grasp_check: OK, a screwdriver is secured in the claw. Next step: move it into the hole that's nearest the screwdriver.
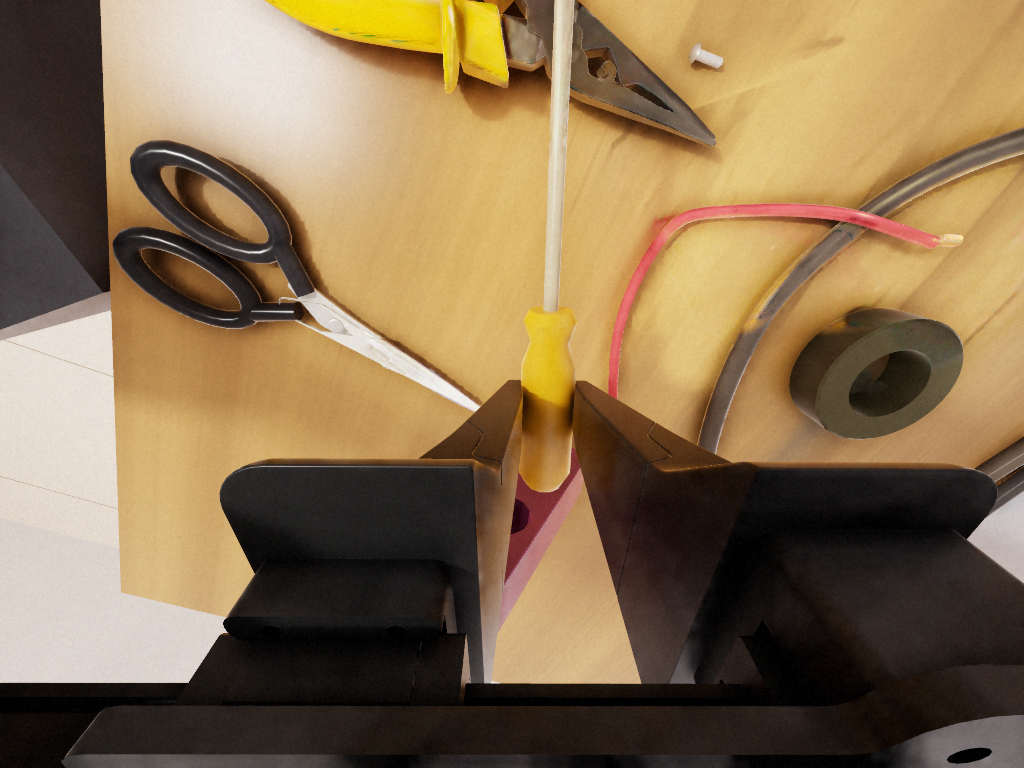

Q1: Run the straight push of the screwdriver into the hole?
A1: Not yet. Swing the screwdriver's back end 5 degrees right and 3 degrees toward the camera, pivoting on its leading end. Move the screwdriver 11.9 mm left and 6.2 mm away from the camera. Then slide it straight in.
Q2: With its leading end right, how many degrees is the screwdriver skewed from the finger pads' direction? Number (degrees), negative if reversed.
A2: 0
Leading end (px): [543, 483]
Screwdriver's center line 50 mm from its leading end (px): [549, 338]
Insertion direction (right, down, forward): [-0.09, 0.89, 0.45]
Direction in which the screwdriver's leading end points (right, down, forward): [0.00, 0.92, 0.39]
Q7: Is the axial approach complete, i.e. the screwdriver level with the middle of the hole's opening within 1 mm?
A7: No
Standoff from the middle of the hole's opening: 23.0 mm
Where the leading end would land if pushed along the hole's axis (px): [535, 532]
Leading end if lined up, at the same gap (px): [510, 466]
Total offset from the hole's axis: 13.4 mm
